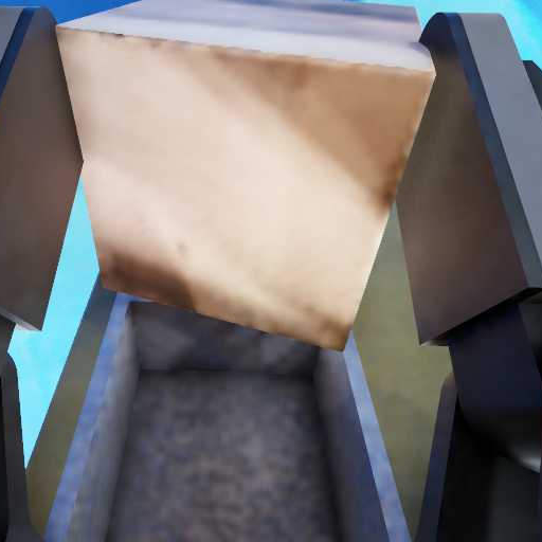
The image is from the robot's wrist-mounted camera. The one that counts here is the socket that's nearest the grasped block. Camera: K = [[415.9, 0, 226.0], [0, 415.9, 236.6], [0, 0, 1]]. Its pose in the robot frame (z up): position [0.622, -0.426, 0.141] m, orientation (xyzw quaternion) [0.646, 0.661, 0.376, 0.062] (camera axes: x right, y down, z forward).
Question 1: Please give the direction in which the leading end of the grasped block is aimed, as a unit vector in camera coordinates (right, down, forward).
[-0.04, 0.79, 0.61]

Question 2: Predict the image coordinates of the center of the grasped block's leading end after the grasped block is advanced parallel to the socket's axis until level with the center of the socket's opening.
(244, 292)

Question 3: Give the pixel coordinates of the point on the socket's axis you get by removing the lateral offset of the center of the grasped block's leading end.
(233, 349)

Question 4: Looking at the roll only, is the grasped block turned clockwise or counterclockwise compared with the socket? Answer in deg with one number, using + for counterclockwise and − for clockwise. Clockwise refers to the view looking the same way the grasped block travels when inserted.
-17.0

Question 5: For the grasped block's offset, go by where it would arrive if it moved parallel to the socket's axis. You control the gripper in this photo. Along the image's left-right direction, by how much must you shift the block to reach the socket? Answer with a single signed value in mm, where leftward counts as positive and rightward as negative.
+1.2 mm

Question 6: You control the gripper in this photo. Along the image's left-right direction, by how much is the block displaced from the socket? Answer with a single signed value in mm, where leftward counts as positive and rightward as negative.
-1.2 mm

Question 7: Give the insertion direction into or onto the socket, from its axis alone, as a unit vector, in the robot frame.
[0.99, 0.13, 0.00]

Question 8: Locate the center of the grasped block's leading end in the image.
(248, 245)

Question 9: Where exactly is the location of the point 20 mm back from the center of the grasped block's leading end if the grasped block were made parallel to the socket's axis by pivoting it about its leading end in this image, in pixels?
(254, 170)

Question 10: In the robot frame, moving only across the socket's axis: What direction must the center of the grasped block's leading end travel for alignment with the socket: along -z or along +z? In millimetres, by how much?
25.6 mm +z

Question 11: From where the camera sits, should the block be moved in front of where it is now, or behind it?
in front

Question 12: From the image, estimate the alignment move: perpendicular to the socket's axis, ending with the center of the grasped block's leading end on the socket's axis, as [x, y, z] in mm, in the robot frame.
[2.1, -15.4, 25.6]

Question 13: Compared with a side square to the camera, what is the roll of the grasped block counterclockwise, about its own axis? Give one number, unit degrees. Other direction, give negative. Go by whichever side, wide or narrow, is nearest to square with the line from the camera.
-12.2

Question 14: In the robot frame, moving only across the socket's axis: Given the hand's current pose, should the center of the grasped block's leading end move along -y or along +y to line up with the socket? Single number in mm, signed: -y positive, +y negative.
+15.4

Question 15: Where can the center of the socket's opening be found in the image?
(230, 398)

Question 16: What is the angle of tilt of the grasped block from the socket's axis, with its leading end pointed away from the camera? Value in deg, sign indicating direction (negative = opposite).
-1.0

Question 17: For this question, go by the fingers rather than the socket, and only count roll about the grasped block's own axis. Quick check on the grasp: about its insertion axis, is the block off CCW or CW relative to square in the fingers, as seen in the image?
CW

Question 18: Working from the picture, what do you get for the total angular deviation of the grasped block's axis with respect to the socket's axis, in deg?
1.0
